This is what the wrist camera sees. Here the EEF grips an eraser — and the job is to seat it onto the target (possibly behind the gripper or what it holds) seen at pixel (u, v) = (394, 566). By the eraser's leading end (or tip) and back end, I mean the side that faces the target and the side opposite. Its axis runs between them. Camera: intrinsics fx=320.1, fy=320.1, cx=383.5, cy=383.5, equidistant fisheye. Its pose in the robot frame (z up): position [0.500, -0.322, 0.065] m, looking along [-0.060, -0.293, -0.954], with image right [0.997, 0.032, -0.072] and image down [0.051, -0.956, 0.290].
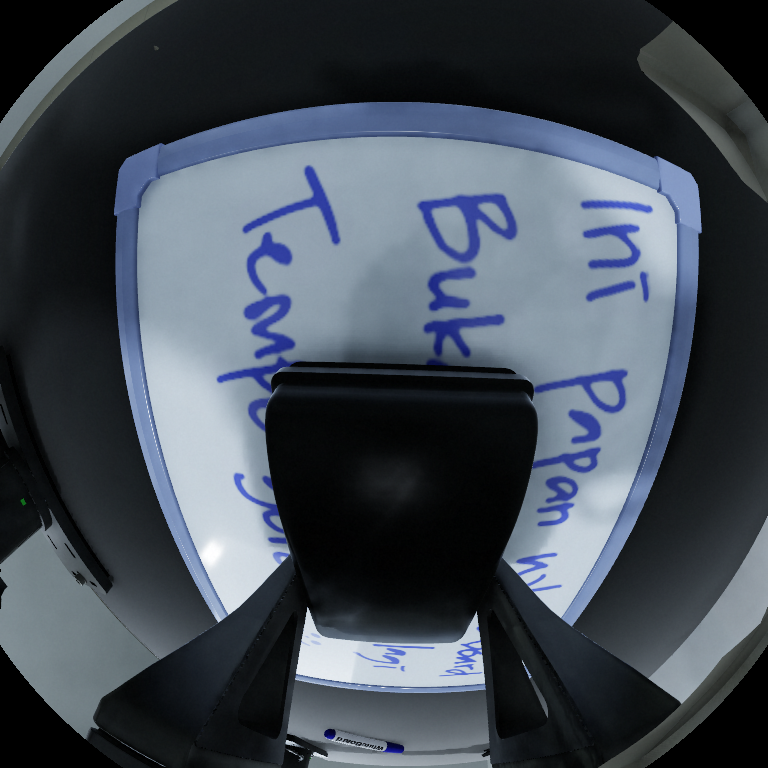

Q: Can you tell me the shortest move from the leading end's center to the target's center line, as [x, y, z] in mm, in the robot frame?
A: [0.7, -24.3, 0.0]
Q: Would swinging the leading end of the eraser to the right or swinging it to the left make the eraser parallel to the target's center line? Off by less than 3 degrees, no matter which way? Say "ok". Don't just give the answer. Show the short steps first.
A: Leading end at (395, 534)
20 mm back along its center line: (393, 589)
If it were straight, that would be at (392, 584)
The difference has a component of 1.5 px to the right
At about 3.85 px/mm, that's 1.5 / 3.85 = 0.4 mm
Its back end leans asin(0.4 / 20) = 1° that way, so its leading end points to the left
Answer: ok
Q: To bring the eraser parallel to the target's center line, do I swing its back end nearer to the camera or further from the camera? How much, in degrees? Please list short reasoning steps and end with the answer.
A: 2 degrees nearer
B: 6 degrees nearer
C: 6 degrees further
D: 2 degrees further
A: Leading end at (395, 534)
20 mm back along its center line: (393, 589)
If it were straight, that would be at (392, 584)
The difference has a component of 4.3 px further from the camera
At about 2.16 px/mm, that's 4.3 / 2.16 = 2.0 mm
Its back end leans asin(2.0 / 20) = 6° that way, so its leading end points nearer to the camera
Answer: B
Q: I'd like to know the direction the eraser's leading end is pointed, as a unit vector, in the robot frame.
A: [-0.02, 0.10, -0.99]
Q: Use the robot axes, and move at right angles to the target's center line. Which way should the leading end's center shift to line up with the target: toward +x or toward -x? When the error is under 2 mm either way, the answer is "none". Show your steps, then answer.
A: Move to the right ≈ 0.5 mm, along [1.00, 0.01, 0.00]
Move further from the camera ≈ 24.3 mm, along [0.01, -1.00, 0.00]
x: 0.5 × 1.0 + 24.3 × 0.01 = 0.7 mm
Answer: none
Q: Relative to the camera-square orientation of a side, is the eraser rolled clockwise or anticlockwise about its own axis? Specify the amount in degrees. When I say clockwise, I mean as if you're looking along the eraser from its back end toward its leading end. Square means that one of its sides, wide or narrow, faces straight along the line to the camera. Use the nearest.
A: clockwise, 1 degree
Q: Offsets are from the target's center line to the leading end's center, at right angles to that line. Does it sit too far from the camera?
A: No.
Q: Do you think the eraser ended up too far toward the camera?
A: Yes
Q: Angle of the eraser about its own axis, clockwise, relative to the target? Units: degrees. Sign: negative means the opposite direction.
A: 0
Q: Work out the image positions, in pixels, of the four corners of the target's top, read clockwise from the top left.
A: (142, 176), (680, 195), (513, 680), (257, 664)
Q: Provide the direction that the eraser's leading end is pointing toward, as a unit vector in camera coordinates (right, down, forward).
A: [0.05, -0.39, 0.92]
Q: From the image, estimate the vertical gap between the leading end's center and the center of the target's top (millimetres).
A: 7.2 mm
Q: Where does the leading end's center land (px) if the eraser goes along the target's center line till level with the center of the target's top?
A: (396, 519)
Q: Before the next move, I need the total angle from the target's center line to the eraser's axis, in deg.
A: 6 degrees
